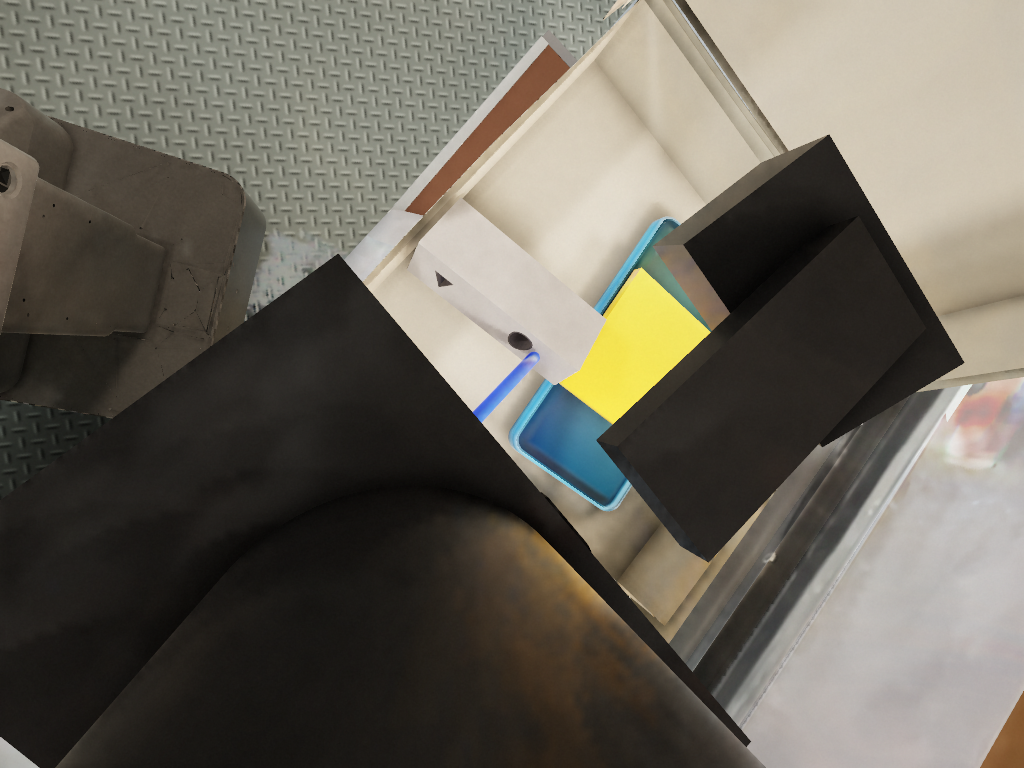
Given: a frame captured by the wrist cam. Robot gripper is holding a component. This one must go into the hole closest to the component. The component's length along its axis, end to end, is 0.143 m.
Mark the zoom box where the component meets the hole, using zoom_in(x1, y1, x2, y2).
zoom_in(500, 310, 620, 430)
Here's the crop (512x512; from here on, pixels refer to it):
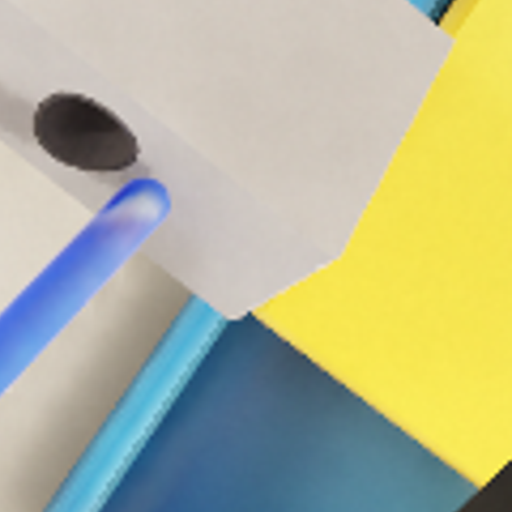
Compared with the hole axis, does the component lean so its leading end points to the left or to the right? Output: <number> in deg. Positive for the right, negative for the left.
9
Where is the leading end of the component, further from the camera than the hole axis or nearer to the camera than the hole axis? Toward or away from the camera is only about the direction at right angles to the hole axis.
Further
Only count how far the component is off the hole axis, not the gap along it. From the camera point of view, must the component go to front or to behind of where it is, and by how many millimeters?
To front, 1.3 mm
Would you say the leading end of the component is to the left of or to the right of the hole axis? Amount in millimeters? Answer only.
Right, 9.7 mm
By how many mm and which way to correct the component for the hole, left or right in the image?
9.7 mm left
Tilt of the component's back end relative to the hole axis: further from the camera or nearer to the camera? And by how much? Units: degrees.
Nearer, 9 deg
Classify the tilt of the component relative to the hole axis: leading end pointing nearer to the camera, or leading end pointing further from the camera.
Further
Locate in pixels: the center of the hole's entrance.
[83, 136]
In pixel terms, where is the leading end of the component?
[152, 191]
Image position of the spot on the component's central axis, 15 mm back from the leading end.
[79, 268]
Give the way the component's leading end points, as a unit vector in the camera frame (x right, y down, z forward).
[0.54, -0.58, 0.61]
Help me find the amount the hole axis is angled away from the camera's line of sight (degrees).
56 deg
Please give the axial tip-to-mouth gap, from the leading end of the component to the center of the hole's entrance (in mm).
0.5 mm
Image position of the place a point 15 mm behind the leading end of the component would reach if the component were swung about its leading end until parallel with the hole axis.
[91, 291]
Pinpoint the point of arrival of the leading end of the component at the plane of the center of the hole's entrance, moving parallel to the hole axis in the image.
[154, 188]
